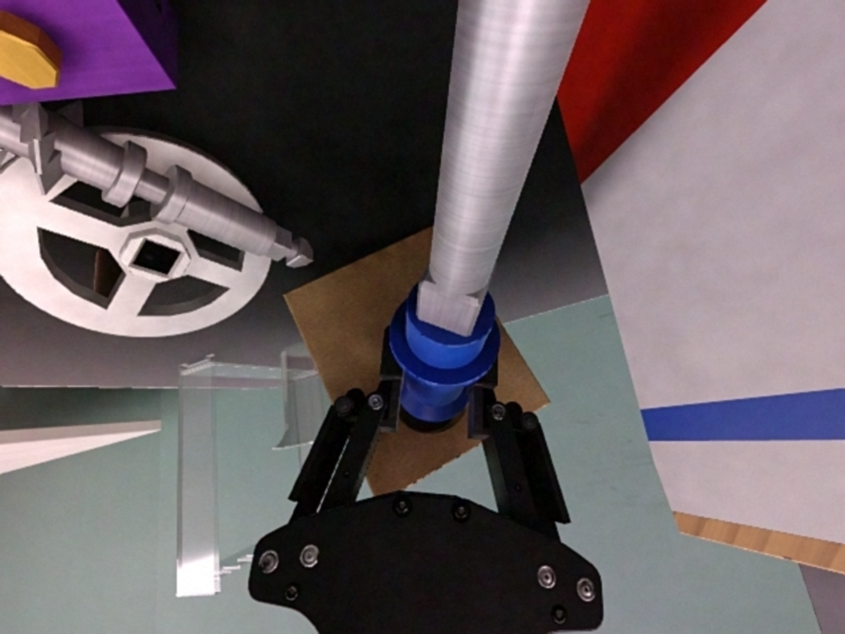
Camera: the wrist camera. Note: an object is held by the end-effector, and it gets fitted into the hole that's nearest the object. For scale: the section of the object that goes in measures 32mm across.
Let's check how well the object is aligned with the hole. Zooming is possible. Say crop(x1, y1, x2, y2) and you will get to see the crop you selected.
crop(230, 40, 690, 500)
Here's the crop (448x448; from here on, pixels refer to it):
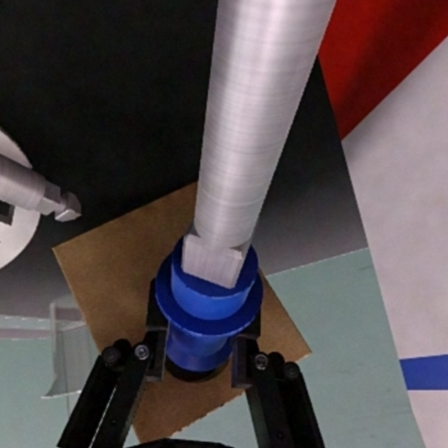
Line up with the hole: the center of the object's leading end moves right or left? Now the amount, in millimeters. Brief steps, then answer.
Leading end at (198, 334), hole at (194, 341)
Gap along the axis ≈ 8.1 mm
Pushed straight in, it lands at (197, 335)
Its miss has a component of 2.5 px right
Scale that way ≈ 2.21 px/mm
Offset = 2.5 / 2.21 = 1.1 mm
Answer: left, 1.1 mm
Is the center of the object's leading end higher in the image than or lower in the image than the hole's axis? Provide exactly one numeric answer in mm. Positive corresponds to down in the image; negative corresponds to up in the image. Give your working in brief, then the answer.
Leading end at (198, 334), hole at (194, 341)
Gap along the axis ≈ 8.1 mm
Pushed straight in, it lands at (197, 335)
Its miss has a component of 5.8 px up in the image
Scale that way ≈ 2.25 px/mm
Offset = 5.8 / 2.25 = 2.6 mm
Answer: -2.6
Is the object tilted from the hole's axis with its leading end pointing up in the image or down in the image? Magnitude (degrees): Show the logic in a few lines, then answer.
Leading end at (198, 334)
50 mm back along its center line: (211, 276)
If it were straight, that would be at (207, 314)
The difference has a component of 38.9 px up in the image
At about 3.32 px/mm, that's 38.9 / 3.32 = 11.7 mm
Its back end leans asin(11.7 / 50) = 14° that way, so its leading end points down in the image
Answer: down, 14°
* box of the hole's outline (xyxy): [155, 303, 233, 383]
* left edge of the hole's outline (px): (155, 341)
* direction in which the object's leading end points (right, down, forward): [-0.05, 0.51, 0.86]
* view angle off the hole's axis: 6°
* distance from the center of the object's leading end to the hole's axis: 2.8 mm
